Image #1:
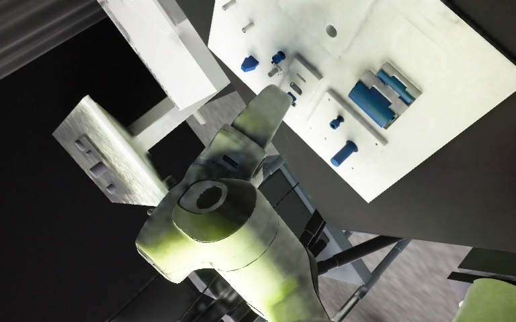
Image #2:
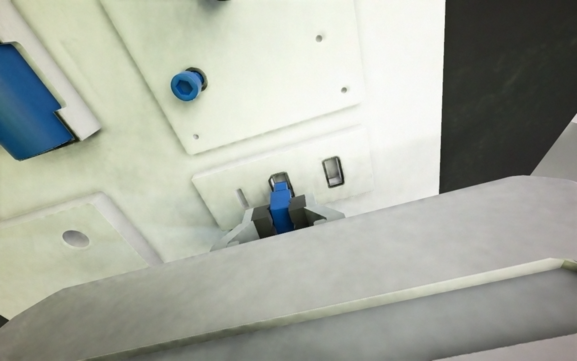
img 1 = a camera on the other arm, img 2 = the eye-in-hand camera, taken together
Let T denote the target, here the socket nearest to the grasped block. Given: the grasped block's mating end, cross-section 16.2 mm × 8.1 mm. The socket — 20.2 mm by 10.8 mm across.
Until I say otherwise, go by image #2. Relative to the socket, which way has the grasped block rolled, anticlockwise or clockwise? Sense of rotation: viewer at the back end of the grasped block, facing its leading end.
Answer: clockwise

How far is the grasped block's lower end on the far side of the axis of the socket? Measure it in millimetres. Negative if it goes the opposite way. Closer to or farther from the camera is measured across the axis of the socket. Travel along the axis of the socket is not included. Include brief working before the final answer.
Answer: Image #2: leading end at (281, 192), socket at (281, 187)
Image #1: leading end at (292, 96), socket at (296, 88)
Let g be the gap along the axis, d the offset away from image #2's camera, and s the offset to the right in image #2
s ≈ 0.0 mm
In image #2 it looks 3.5 mm out along the axis: 0.56 g + 0.83 d = 3.5
In image #1 it looks 11.5 mm out along the axis: 0.85 g - 0.01 d + 0.53 s = 11.5
Solving: g = 13.5 mm, d = -4.9 mm
So: -4.9

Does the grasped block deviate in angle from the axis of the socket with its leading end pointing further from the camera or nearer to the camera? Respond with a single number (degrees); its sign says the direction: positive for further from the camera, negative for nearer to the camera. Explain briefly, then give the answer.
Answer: Leading end at (281, 192)
20 mm back along its center line: (283, 212)
If it were straight, that would be at (283, 213)
The difference has a component of 0.3 px nearer to the camera
At about 1.37 px/mm, that's 0.3 / 1.37 = 0.2 mm
Its back end leans asin(0.2 / 20) = 1° that way, so its leading end points further from the camera
So: 1
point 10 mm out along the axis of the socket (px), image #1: (291, 92)
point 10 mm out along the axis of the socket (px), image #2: (282, 195)
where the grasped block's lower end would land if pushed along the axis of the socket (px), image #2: (281, 181)
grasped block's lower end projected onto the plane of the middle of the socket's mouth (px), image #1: (298, 91)

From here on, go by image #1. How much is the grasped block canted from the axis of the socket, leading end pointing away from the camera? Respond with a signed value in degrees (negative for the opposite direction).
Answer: 1
